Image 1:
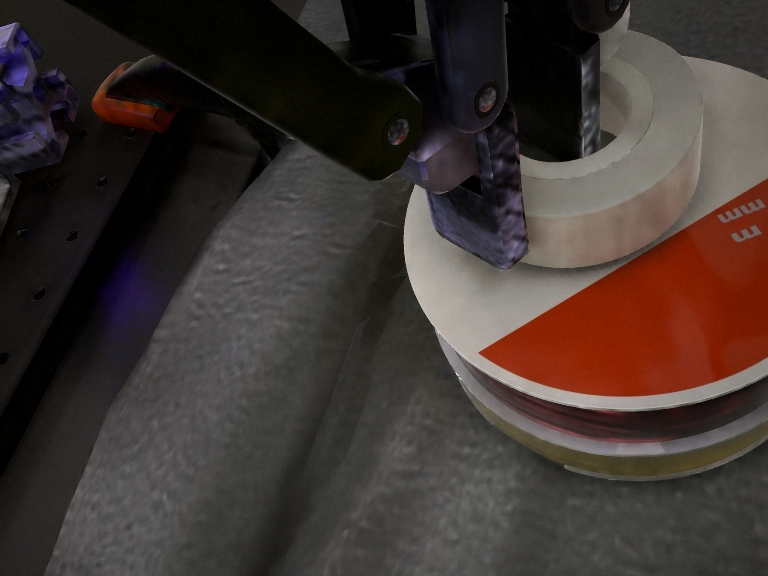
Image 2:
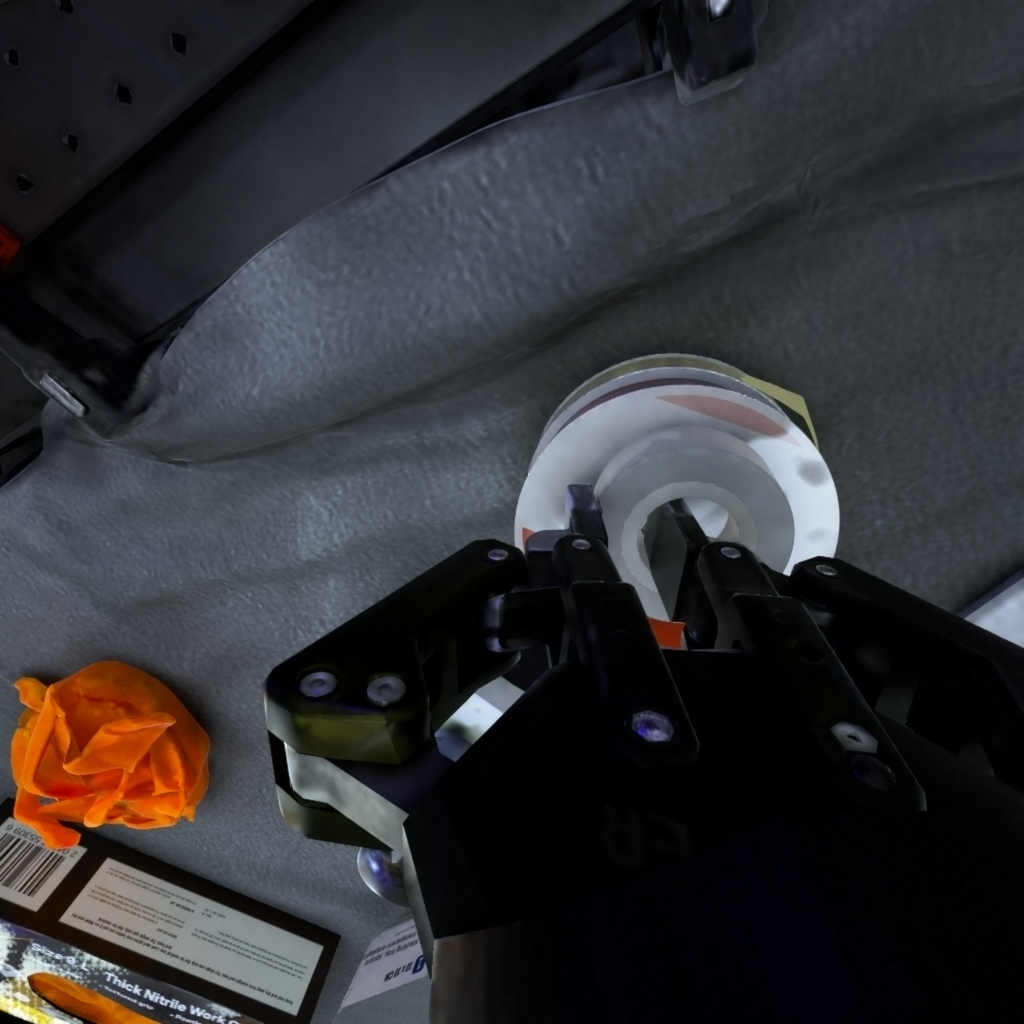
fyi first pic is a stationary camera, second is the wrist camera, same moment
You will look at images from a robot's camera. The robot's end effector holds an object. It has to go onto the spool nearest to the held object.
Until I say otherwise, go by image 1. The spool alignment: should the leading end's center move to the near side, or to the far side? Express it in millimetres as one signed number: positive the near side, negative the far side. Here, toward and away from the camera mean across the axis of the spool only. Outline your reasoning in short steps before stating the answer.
Image 1: leading end at [573, 170], spool at [612, 204]
Image 2: leading end at [681, 512], spool at [669, 542]
Let g be the gap along the axis, d the offset away from image 1's camera, and s the offset to the right in image 1
s ≈ -8.1 mm
In image 1 it looks 8.6 mm out along the axis: 0.62 g + 0.78 d + 0.03 s = 8.6
In image 2 it looks -8.1 mm out along the axis: 0.49 g - 0.34 d + 0.8 s = -8.1
Solving: g = 2.9 mm, d = 9.0 mm
So: 9.0

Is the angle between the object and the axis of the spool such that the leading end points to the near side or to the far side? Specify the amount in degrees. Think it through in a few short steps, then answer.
Leading end at [573, 170]
10 mm back along its center line: [568, 141]
If it were straight, that would be at [569, 141]
The difference has a component of 0.4 px to the near side
At about 3.32 px/mm, that's 0.4 / 3.32 = 0.1 mm
Its back end leans asin(0.1 / 10) = 1° that way, so its leading end points to the far side
So: 1° to the far side

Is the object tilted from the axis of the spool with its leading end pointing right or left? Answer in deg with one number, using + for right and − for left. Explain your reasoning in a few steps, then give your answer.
Leading end at [573, 170]
10 mm back along its center line: [568, 141]
If it were straight, that would be at [569, 141]
The difference has a component of 1.1 px left
At about 4.66 px/mm, that's 1.1 / 4.66 = 0.2 mm
Its back end leans asin(0.2 / 10) = 1° that way, so its leading end points right
So: 1
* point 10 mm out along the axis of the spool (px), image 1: [611, 175]
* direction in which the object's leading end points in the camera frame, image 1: [0.31, 0.52, 0.80]
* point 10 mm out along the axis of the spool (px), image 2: [672, 558]
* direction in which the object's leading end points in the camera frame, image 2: [0.17, -0.43, 0.89]
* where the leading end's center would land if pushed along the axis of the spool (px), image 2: [680, 508]
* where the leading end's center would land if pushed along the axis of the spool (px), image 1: [574, 178]

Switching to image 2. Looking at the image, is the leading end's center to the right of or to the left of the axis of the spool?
right
